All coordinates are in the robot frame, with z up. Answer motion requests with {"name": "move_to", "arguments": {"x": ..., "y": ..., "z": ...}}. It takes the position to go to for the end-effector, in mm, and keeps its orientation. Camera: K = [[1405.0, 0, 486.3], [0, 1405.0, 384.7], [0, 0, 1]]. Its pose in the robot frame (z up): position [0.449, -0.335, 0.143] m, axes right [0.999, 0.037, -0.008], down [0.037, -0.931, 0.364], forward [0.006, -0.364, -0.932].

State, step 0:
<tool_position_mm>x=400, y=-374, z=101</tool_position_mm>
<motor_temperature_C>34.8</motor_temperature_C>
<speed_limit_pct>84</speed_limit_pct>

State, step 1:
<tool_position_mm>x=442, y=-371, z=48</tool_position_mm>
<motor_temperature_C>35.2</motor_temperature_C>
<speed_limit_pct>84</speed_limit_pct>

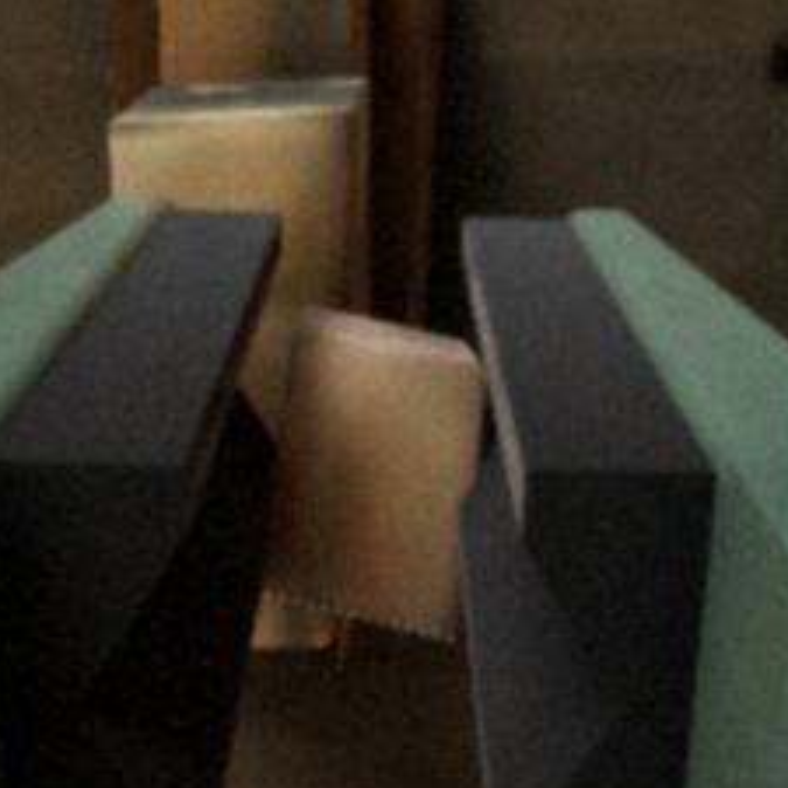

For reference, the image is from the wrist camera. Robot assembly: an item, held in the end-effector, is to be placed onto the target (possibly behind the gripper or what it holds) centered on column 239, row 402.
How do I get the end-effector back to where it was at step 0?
{"name": "move_to", "arguments": {"x": 400, "y": -374, "z": 101}}
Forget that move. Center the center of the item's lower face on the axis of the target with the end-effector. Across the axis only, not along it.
{"name": "move_to", "arguments": {"x": 431, "y": -369, "z": 48}}
